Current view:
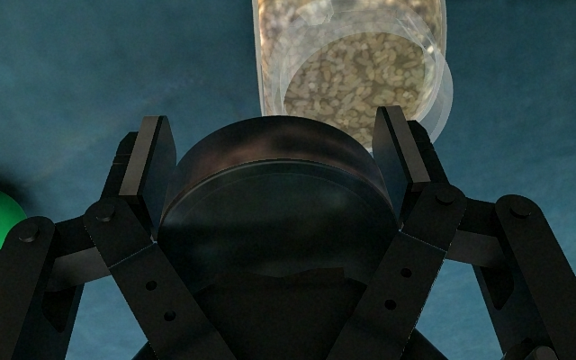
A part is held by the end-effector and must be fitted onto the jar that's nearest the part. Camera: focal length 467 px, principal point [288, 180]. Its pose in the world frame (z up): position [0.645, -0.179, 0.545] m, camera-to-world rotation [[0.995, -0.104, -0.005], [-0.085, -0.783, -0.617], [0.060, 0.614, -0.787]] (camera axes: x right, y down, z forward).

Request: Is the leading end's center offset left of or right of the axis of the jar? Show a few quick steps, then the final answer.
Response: Leading end at [277, 209], jar at [363, 111]
Gap along the axis ≈ 30.7 mm
Pushed straight on, it lands at [273, 151]
Its miss has a component of 96.2 px left
Scale that way ≈ 2.9 px/mm
Offset = 96.2 / 2.9 = 33.2 mm
Final answer: Left
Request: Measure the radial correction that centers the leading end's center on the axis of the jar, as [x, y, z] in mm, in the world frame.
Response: [31.8, 12.7, 0.0]
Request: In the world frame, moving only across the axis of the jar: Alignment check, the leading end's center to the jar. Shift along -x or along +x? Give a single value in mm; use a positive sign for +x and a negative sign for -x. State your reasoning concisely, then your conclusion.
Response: Move right ≈ 33.2 mm, along [0.99, 0.13, 0.00]
Move farther from the camera ≈ -8.6 mm, along [0.13, -0.99, 0.00]
x: 33.2 × 0.99 + -8.6 × 0.13 = 31.8 mm
Final answer: 31.8
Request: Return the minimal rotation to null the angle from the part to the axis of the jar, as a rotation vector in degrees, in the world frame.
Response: [0, 0, 0]
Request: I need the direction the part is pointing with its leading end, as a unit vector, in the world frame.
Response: [0.00, -0.01, -1.00]
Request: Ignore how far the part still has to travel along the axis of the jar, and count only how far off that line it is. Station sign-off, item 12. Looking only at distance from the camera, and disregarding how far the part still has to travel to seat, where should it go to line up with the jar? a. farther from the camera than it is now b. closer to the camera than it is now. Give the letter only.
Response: b
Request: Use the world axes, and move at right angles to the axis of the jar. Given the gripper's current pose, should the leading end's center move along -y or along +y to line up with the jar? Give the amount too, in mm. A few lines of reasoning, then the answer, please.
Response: Move right ≈ 33.2 mm, along [0.99, 0.13, 0.00]
Move farther from the camera ≈ -8.6 mm, along [0.13, -0.99, 0.00]
y: 33.2 × 0.13 + -8.6 × -0.99 = 12.8 mm
Final answer: 12.8 mm +y
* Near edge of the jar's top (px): [351, 23]
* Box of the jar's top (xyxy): [273, 22, 453, 181]
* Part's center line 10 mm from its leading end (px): [278, 232]
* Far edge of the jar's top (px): [372, 180]
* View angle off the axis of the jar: 32°
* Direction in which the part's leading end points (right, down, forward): [-0.06, -0.61, 0.79]
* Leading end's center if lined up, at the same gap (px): [383, 164]
